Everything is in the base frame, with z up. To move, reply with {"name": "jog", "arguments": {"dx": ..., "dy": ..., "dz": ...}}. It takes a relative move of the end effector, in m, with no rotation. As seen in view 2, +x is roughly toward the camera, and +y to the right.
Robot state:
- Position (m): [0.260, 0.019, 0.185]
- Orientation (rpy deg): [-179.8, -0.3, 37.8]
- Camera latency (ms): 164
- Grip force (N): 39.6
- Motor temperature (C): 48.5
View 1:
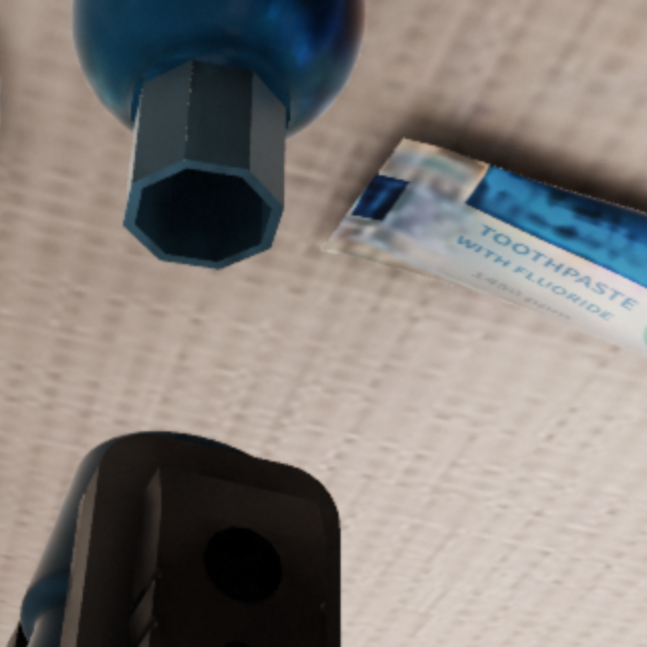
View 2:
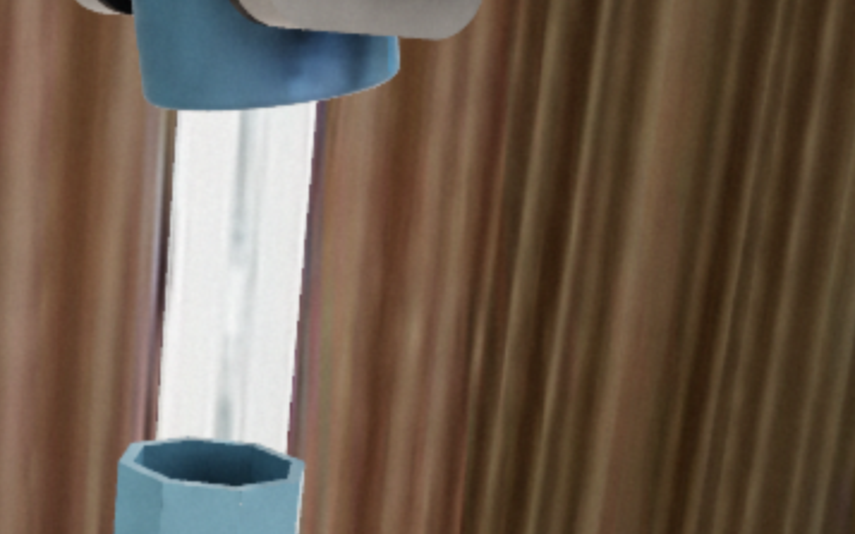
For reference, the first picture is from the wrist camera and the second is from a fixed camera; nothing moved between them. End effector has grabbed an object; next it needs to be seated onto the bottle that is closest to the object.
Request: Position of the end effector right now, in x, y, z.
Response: [0.260, 0.019, 0.185]
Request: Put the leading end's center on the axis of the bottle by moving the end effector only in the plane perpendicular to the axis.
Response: {"name": "jog", "arguments": {"dx": 0.000, "dy": -0.003, "dz": 0.000}}
